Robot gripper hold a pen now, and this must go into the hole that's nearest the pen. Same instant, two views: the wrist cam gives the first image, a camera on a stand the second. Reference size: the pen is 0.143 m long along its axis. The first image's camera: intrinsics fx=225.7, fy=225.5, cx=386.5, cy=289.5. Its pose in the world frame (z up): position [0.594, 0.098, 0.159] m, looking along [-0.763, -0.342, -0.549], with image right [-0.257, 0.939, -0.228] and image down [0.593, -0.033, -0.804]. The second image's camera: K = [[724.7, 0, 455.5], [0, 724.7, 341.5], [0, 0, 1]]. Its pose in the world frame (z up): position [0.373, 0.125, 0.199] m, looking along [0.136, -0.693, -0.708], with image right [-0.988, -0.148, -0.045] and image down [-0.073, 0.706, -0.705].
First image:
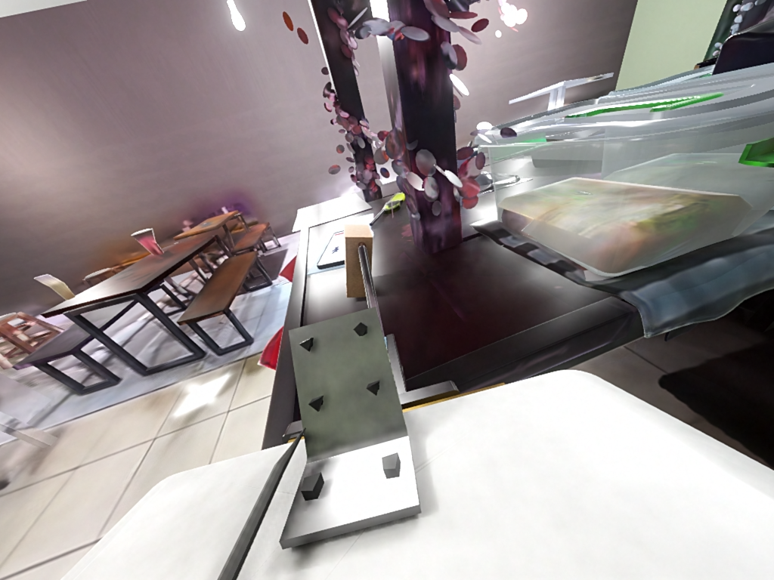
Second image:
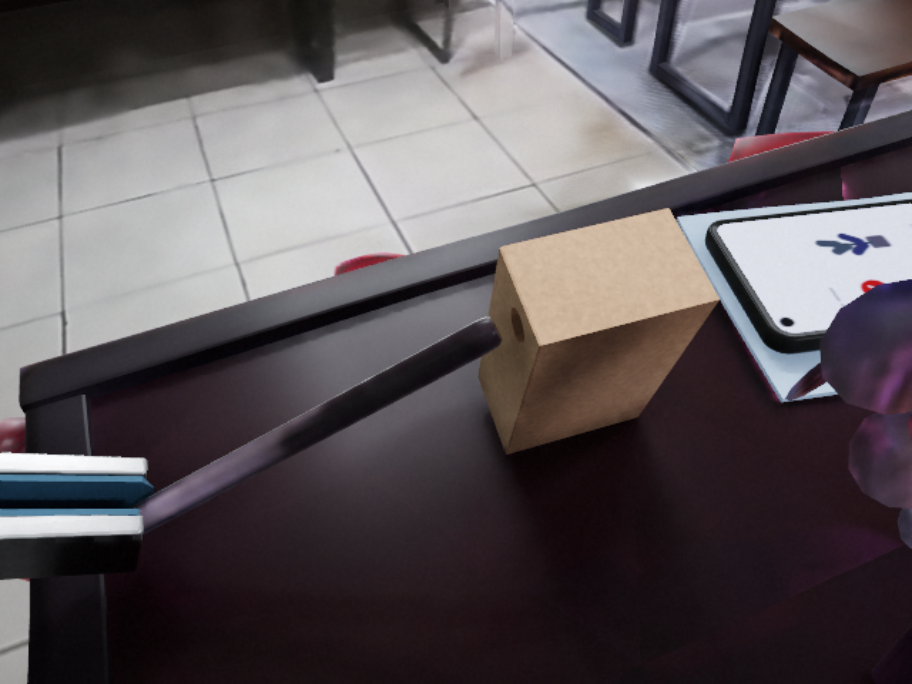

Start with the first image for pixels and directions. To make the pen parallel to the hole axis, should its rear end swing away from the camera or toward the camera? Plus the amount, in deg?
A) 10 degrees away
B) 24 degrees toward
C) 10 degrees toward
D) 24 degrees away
B

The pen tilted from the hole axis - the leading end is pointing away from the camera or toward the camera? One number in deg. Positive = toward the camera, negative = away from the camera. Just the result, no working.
24
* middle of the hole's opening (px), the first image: [361, 246]
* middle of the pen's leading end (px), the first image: [362, 247]
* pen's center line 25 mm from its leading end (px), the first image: [365, 265]
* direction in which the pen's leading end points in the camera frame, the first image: [-0.20, -0.82, 0.54]
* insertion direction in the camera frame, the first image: [-0.18, -0.52, 0.84]
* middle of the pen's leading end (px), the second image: [496, 329]
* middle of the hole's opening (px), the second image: [517, 325]
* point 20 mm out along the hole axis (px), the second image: [444, 344]
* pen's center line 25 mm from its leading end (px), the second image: [413, 373]
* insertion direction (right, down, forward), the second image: [0.95, -0.24, 0.18]
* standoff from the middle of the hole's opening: 5.9 mm
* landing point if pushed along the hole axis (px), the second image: [517, 324]
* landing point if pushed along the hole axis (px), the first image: [361, 245]
